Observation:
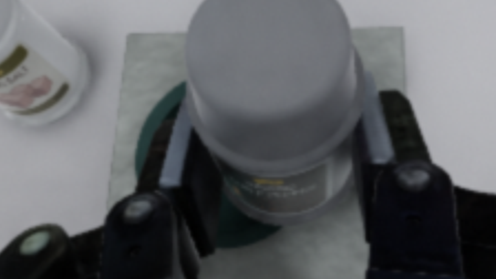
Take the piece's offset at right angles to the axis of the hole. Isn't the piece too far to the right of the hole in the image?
Yes
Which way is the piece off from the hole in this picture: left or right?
right
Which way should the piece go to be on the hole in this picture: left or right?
left
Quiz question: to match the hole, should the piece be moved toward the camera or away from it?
Away from it
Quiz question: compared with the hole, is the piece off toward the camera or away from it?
Toward it
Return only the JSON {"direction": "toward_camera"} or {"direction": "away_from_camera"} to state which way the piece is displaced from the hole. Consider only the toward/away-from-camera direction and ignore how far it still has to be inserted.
{"direction": "toward_camera"}
